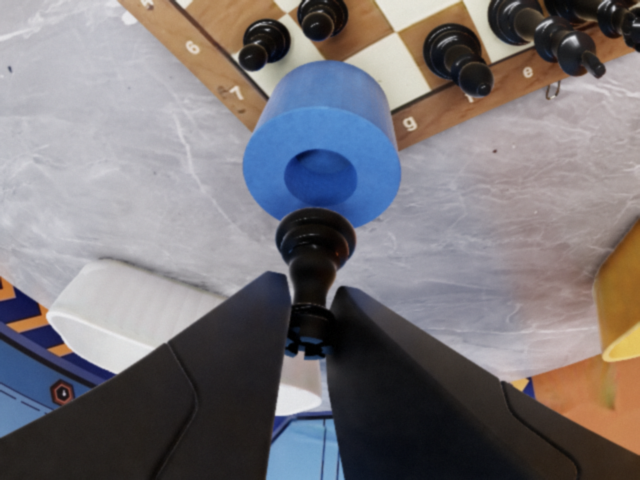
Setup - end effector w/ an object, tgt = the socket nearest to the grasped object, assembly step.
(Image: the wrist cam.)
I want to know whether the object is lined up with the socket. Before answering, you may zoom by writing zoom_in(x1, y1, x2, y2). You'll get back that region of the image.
zoom_in(120, 90, 510, 480)
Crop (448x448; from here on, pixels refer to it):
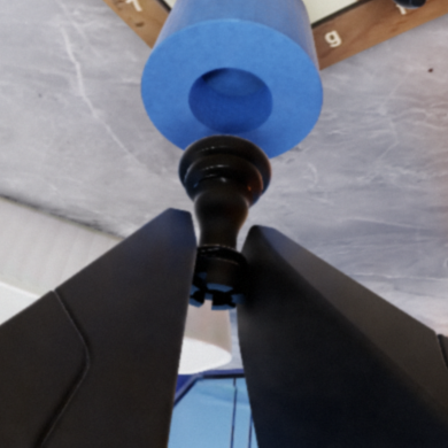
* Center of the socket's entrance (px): [230, 103]
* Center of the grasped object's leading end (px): [225, 166]
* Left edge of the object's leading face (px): [179, 161]
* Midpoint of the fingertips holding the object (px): [222, 235]
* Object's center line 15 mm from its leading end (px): [219, 228]
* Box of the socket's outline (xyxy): [188, 67, 272, 133]
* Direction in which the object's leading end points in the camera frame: [0.07, -0.73, 0.68]
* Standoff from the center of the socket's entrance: 24.3 mm
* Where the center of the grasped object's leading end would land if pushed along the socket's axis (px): [234, 93]
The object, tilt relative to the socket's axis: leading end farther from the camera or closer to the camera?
Farther
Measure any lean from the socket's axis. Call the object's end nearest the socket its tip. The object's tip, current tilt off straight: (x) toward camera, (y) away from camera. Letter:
y
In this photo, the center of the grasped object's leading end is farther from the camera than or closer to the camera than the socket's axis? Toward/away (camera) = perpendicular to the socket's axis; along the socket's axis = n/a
Closer
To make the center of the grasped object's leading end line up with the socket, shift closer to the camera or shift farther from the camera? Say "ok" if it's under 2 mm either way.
Farther
